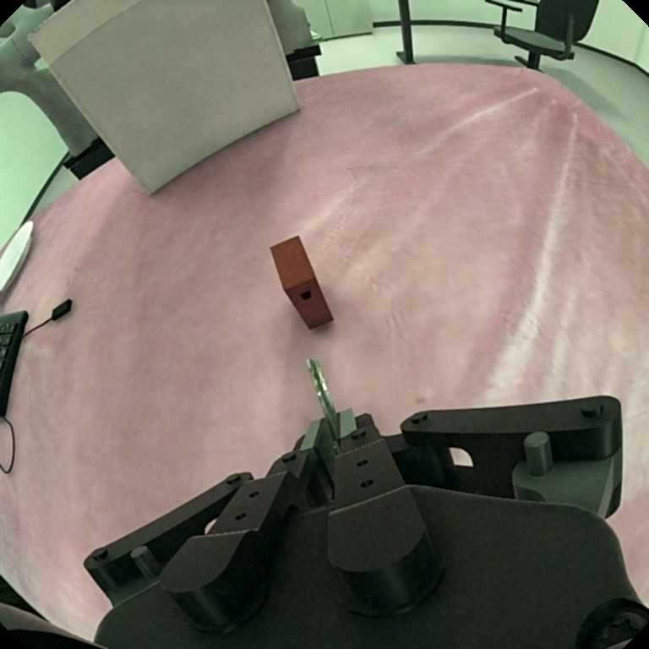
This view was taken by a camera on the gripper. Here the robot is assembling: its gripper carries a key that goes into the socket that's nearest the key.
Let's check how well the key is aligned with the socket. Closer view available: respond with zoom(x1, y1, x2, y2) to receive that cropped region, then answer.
zoom(220, 270, 410, 460)
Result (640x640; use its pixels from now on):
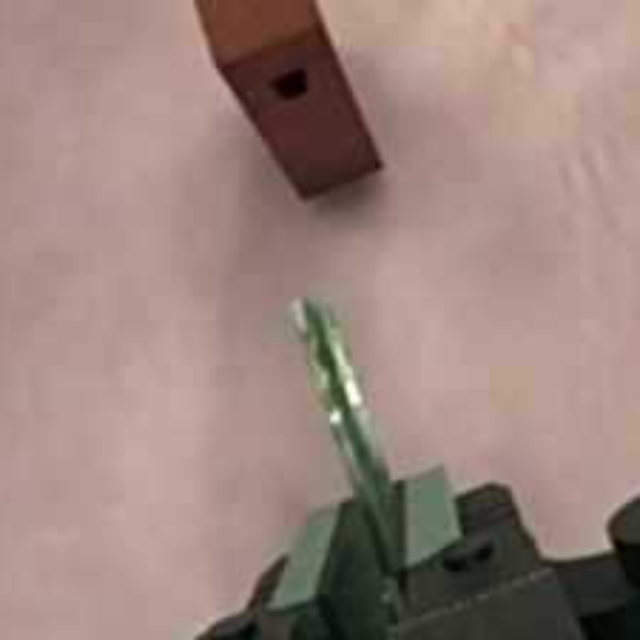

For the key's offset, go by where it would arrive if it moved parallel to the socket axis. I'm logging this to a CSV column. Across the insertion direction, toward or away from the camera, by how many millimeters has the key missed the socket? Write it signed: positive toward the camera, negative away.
-2.4

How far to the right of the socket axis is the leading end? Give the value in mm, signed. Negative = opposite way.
-7.9

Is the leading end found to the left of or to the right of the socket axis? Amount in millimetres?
7.9 mm left
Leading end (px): [308, 297]
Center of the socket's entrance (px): [291, 85]
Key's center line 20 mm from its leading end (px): [356, 434]
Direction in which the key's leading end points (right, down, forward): [-0.33, -0.87, 0.35]
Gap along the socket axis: 31.6 mm
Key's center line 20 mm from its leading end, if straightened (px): [356, 432]
